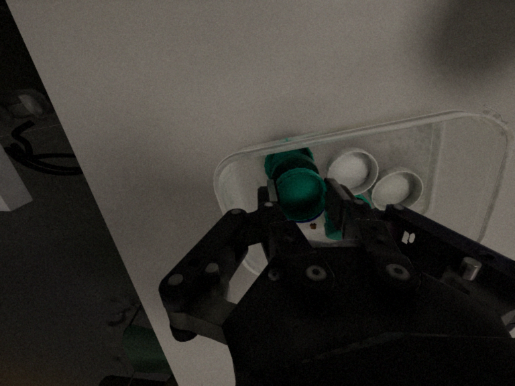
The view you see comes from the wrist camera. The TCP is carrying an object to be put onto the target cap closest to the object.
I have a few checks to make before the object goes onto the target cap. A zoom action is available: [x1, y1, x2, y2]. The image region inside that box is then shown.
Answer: [230, 140, 340, 250]
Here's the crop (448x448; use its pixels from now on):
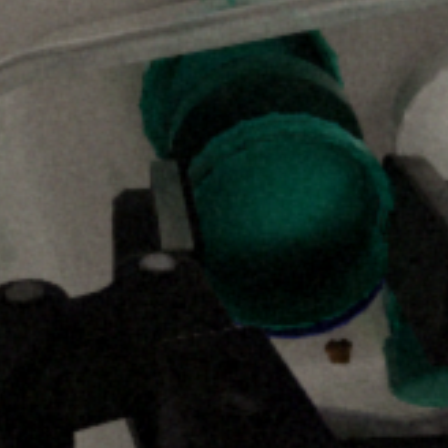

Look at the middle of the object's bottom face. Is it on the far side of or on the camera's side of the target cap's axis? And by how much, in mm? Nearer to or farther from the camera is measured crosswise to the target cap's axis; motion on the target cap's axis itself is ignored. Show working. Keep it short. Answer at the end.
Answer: Leading end at [277, 207], target cap at [266, 166]
Gap along the axis ≈ 4.2 mm
Pushed straight on, it lands at [275, 197]
Its miss has a component of 32.2 px away from the camera
Scale that way ≈ 4.61 px/mm
Offset = 32.2 / 4.61 = 7.0 mm
Answer: 7.0 mm to the far side

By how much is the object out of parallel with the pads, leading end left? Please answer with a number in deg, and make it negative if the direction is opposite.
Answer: 0

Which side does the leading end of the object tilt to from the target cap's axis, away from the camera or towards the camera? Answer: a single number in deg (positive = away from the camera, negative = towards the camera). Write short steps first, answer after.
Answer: If it were straight, the object would be seen about 28° from end-on
It's seen about 28° from end-on
Its tail end leans 28 - 28 = 0°
Answer: 0

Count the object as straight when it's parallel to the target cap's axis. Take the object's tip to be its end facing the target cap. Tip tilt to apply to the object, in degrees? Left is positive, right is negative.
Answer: -5°

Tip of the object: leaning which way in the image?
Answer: Left

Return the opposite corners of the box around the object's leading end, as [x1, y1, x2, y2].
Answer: [175, 109, 382, 295]

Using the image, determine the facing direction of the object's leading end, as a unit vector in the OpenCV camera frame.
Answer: [0.00, -0.45, 0.89]

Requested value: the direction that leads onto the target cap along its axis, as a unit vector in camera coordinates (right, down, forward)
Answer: [0.08, -0.47, 0.88]

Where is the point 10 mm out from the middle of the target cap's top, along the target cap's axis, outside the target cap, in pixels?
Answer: [270, 189]
